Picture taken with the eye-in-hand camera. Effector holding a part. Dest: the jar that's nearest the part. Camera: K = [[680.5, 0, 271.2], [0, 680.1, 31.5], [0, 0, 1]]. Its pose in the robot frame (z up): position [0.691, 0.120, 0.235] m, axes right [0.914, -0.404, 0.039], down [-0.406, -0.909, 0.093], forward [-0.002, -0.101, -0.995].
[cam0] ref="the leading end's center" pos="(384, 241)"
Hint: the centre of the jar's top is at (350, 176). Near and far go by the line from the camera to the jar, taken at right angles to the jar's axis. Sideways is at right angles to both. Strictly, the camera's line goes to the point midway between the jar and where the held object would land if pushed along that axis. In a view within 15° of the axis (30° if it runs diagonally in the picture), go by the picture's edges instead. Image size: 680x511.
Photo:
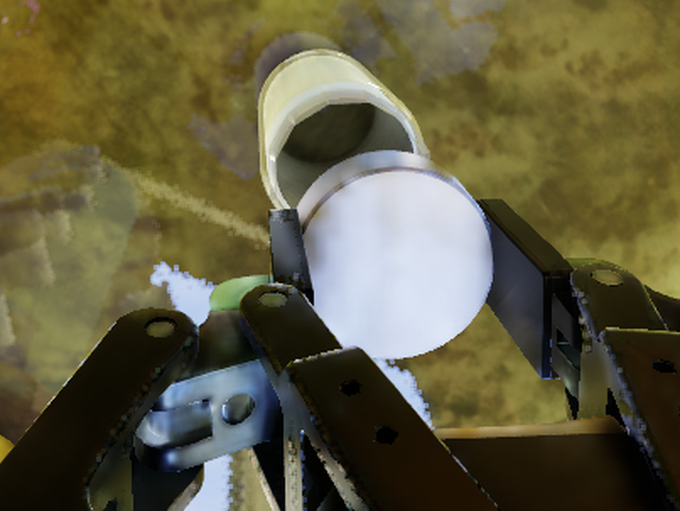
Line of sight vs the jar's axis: 19 deg
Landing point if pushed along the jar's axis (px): (382, 237)
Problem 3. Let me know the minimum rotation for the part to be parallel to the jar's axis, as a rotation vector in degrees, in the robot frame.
[0, 0, 0]
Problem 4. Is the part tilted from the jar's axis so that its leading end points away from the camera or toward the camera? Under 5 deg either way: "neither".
neither
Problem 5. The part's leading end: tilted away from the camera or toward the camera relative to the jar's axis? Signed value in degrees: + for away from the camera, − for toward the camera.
0
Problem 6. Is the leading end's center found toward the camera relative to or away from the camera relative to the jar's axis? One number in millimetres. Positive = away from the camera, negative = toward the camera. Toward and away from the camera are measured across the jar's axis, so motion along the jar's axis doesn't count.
17
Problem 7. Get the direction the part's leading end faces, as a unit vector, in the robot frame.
[0.01, -0.01, -1.00]
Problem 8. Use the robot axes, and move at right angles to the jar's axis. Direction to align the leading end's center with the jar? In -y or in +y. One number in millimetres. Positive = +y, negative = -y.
17
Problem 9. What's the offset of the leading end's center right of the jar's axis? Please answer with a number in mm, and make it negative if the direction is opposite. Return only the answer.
0
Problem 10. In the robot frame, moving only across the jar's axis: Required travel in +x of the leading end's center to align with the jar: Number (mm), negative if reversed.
-1
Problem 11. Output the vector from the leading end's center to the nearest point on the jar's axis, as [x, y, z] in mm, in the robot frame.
[-1.0, 17.0, 0.0]
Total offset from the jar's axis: 17 mm
